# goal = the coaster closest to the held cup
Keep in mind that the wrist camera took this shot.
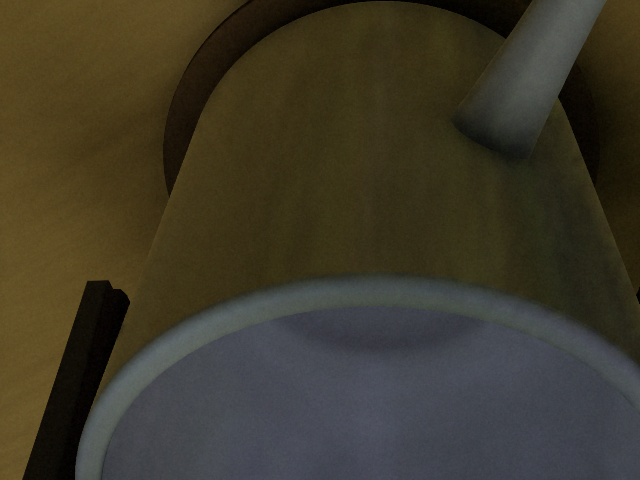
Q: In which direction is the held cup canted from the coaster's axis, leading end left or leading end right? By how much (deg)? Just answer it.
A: right, 1°
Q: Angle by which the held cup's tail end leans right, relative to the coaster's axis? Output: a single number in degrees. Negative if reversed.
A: -1
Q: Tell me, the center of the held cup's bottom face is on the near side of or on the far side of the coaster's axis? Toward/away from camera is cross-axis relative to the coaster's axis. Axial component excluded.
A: near side
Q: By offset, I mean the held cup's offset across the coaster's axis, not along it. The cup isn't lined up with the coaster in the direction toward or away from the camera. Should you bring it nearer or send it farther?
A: Farther
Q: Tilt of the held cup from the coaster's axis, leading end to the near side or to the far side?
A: far side
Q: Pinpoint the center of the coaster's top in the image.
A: [377, 182]
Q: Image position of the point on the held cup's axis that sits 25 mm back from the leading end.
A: [378, 250]
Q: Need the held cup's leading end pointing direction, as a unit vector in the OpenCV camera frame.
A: [0.07, -0.51, 0.85]
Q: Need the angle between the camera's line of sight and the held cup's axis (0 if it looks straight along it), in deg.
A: 27°
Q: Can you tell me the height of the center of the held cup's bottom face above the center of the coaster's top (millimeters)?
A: 5.5 mm
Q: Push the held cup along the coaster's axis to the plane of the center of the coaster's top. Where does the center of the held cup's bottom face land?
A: [378, 179]
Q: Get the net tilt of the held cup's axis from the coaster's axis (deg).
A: 6°
